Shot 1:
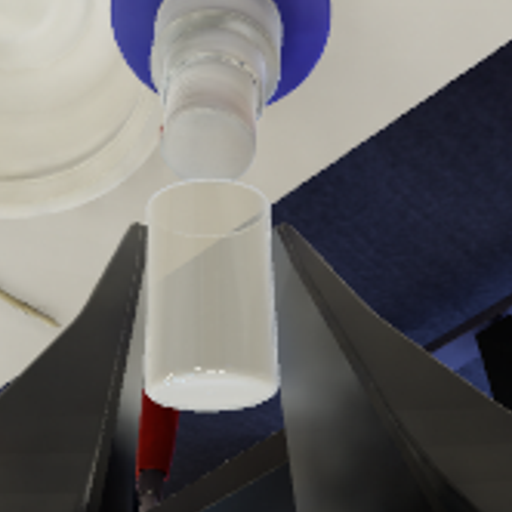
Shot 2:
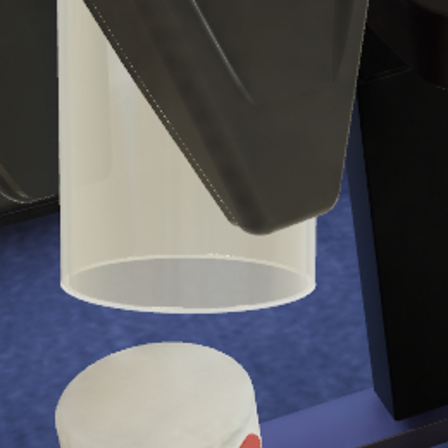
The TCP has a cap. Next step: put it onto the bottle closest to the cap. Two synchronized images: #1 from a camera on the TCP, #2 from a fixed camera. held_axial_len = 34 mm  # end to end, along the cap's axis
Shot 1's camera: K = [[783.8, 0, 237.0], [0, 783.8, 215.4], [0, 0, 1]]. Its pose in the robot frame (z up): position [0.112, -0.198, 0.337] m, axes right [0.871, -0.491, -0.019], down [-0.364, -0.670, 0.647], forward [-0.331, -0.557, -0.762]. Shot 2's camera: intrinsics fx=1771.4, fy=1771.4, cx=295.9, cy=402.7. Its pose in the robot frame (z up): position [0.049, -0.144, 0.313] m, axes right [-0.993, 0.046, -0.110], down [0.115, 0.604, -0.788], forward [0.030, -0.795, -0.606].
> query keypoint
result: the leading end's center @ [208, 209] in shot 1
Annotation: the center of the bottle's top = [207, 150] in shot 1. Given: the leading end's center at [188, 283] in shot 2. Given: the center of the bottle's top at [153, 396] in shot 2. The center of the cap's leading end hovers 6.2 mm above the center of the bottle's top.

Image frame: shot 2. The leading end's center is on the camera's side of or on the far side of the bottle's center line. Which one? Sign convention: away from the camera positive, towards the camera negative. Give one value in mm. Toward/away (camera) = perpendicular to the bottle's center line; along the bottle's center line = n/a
7.0
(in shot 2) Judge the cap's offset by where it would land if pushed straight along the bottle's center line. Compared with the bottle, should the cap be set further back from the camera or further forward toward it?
Further forward
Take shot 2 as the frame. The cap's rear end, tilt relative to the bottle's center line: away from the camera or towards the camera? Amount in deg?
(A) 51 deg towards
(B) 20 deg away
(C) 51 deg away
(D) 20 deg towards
B
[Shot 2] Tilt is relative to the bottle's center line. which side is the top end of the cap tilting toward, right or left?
right
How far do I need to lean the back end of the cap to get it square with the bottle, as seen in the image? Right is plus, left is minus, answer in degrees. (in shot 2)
-10°
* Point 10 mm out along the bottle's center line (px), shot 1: [204, 185]
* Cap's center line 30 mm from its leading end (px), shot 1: [211, 371]
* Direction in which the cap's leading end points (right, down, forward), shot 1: [-0.03, -0.88, 0.47]
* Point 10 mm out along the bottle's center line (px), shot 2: [134, 301]
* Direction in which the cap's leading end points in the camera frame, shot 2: [-0.02, 0.96, 0.29]
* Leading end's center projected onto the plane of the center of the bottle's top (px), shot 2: [198, 340]
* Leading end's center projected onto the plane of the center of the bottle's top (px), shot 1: [209, 188]
